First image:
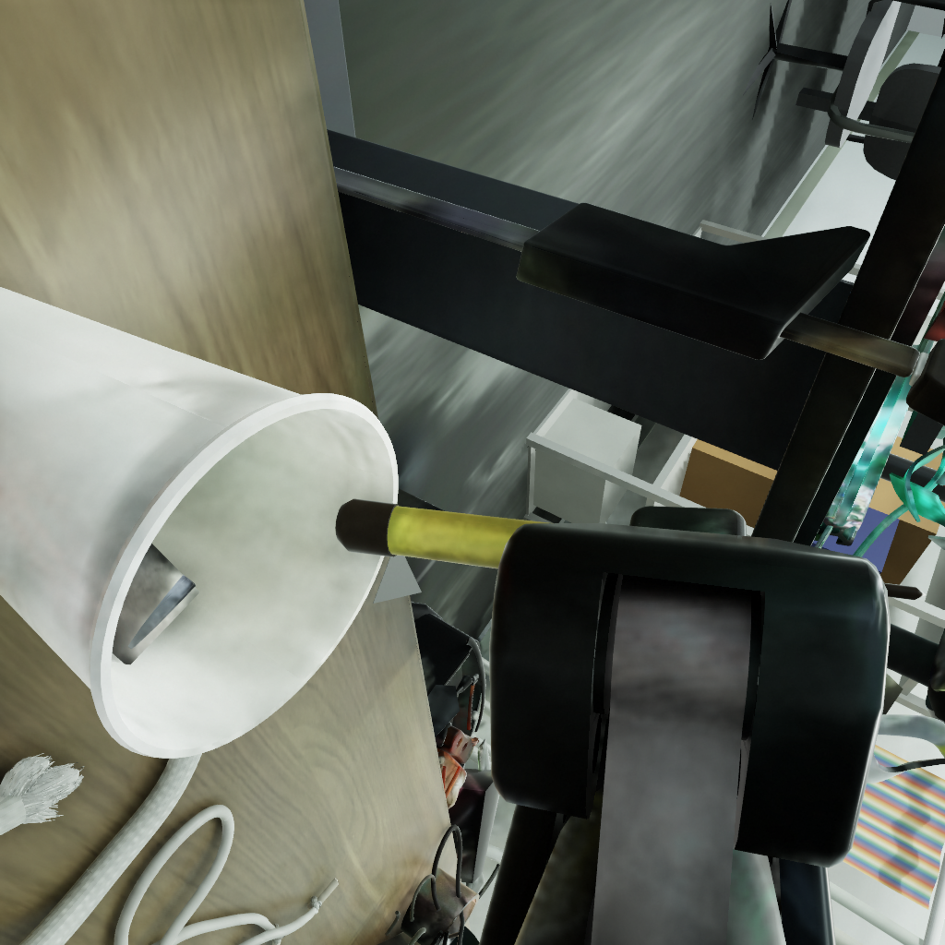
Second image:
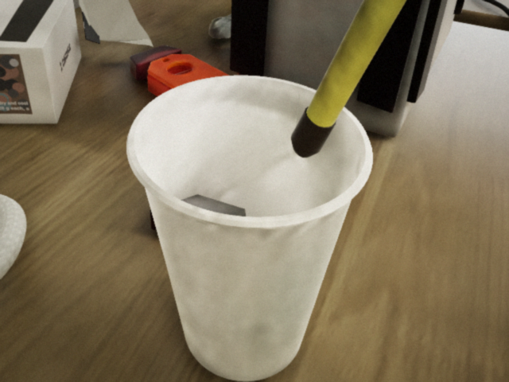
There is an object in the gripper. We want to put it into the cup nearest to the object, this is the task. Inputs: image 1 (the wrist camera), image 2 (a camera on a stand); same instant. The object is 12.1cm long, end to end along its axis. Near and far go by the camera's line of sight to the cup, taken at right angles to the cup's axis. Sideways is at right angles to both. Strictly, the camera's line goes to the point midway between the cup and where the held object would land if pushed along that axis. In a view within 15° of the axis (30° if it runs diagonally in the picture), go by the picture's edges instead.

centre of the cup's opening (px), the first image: (276, 582)
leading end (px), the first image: (342, 525)
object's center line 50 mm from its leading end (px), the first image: (554, 557)
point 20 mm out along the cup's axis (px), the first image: (348, 624)
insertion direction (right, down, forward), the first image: [-0.84, -0.39, 0.37]
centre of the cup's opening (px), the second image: (248, 136)
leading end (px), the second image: (302, 149)
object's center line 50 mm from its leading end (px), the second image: (376, 15)
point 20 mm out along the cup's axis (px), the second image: (251, 85)
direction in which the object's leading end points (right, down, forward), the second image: [-0.36, 0.71, 0.61]
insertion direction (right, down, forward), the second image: [-0.05, 0.79, 0.62]
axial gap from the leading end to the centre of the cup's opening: 2 mm
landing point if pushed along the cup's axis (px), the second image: (302, 153)
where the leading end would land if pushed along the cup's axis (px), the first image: (336, 522)

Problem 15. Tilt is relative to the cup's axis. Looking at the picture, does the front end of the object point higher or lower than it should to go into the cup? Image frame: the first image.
lower

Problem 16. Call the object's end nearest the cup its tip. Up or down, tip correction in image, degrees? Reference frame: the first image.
Up 18°

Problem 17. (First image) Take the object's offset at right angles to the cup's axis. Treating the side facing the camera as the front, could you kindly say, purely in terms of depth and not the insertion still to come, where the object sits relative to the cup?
Behind it

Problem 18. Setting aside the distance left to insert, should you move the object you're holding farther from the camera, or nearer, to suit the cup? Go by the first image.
Nearer

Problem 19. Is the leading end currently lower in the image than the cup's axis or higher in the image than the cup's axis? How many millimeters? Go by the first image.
higher, 18 mm

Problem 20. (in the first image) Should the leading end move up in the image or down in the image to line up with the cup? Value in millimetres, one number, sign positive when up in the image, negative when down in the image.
-18

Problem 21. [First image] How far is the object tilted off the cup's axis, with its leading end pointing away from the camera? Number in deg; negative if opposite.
-3

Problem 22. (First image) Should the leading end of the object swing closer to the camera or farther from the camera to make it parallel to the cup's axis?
farther
